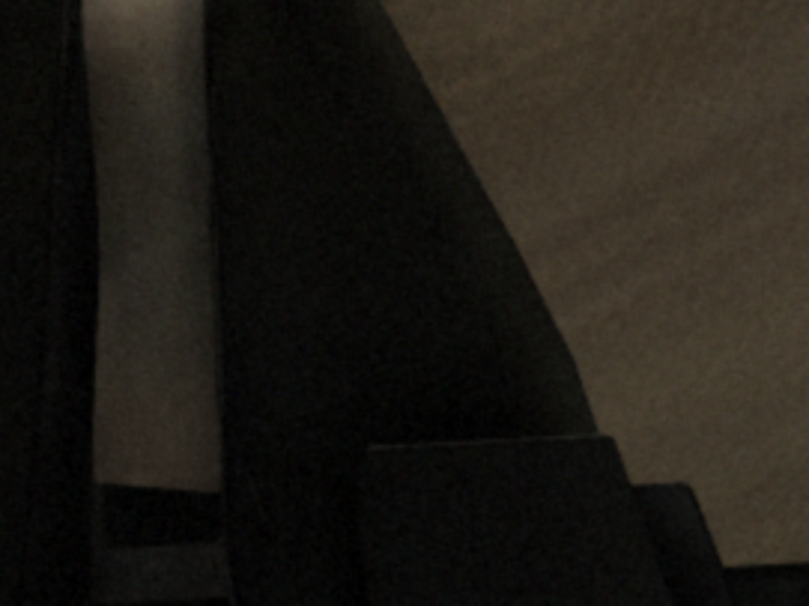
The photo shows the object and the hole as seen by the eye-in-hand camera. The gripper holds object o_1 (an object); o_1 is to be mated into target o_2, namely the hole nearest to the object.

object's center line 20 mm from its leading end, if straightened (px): (155, 233)
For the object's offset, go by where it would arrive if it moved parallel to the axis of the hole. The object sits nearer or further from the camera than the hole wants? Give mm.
Nearer, 2.7 mm.
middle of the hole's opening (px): (154, 472)
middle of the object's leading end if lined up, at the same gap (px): (149, 414)
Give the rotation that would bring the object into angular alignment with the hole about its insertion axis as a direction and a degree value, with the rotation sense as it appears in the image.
anticlockwise 10.5 deg
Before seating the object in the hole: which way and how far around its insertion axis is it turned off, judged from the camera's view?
clockwise 10.5°
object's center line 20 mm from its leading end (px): (164, 183)
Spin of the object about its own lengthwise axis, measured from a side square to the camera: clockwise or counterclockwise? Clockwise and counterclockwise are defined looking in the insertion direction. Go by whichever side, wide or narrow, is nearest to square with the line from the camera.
clockwise
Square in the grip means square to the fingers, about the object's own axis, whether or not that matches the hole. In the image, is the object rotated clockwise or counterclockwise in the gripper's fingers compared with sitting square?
clockwise
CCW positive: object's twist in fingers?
-11.5°
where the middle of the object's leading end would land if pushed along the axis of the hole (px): (177, 502)
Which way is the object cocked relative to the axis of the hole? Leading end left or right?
left
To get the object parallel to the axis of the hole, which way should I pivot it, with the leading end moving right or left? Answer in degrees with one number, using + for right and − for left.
3.1
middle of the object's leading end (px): (172, 443)
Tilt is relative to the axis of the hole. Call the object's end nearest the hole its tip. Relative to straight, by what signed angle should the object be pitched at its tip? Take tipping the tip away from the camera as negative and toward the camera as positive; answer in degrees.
-19.0°
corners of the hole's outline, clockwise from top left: (95, 411), (217, 404), (221, 542), (80, 550)
